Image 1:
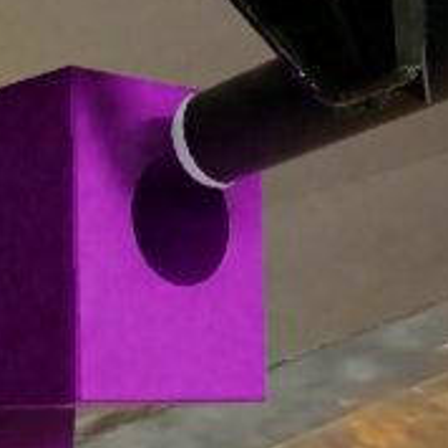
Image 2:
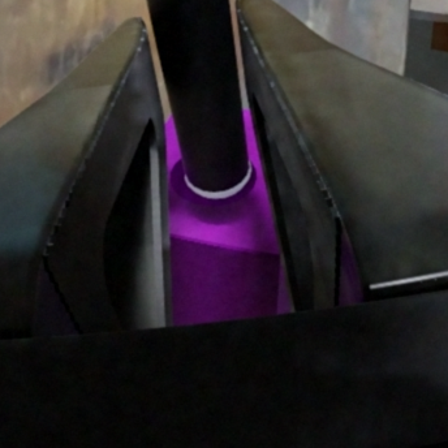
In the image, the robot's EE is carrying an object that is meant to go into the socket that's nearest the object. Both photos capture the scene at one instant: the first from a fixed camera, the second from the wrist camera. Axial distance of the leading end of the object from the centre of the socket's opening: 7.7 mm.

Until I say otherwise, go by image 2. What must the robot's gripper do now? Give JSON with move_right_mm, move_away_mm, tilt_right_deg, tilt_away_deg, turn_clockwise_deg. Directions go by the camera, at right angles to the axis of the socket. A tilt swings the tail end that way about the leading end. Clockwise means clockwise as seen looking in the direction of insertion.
{"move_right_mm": -1.2, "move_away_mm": 9.6, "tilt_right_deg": 5, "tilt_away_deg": 7, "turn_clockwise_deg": 0}
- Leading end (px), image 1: (197, 145)
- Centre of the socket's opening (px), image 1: (182, 219)
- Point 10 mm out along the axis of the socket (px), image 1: (231, 211)
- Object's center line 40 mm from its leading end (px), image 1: (441, 44)
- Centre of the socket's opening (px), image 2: (213, 175)
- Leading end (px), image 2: (219, 178)
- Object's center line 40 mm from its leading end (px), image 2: (190, 15)
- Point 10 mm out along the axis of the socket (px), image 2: (211, 139)
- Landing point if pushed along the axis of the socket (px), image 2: (219, 206)
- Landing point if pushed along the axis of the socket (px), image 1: (159, 154)
